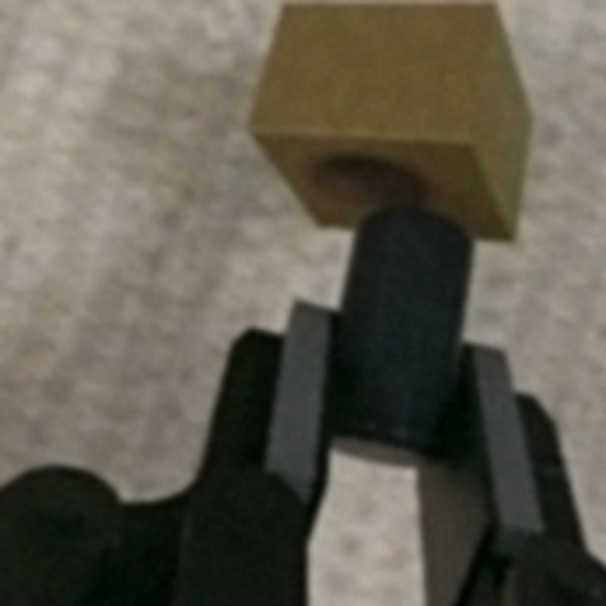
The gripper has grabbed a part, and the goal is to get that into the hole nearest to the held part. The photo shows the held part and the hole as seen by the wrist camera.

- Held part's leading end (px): (416, 228)
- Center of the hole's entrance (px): (370, 183)
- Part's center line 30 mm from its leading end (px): (379, 440)
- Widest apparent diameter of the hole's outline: 121 px
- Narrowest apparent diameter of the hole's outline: 49 px
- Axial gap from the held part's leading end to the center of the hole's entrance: 7.7 mm
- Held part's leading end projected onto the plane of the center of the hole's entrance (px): (425, 180)

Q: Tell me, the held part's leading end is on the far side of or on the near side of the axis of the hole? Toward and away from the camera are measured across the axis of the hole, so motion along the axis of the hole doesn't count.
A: Near side

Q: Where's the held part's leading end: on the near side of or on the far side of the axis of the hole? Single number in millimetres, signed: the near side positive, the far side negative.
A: 5.3
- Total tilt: 1°
